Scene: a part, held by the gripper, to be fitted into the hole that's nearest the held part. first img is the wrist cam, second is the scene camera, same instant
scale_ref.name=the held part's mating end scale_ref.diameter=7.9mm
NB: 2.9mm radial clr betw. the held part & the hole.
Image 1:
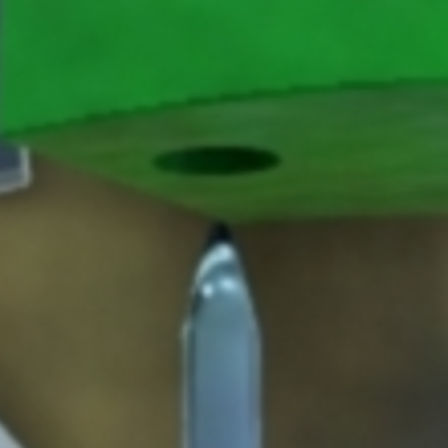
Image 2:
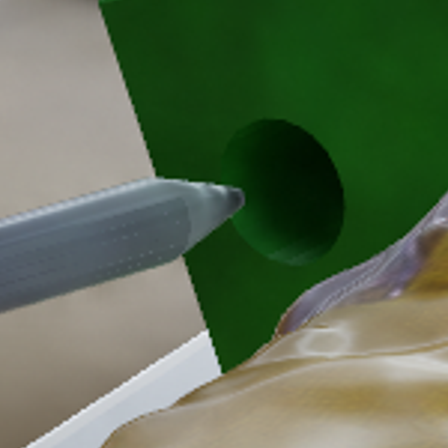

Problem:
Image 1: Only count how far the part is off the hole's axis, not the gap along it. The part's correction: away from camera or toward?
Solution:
Away from the camera.
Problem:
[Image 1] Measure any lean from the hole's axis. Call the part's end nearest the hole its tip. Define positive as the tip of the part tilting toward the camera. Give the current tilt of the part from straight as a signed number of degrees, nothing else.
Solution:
-6
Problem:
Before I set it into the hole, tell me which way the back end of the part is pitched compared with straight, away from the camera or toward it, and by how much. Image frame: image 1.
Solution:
Toward the camera by 6°
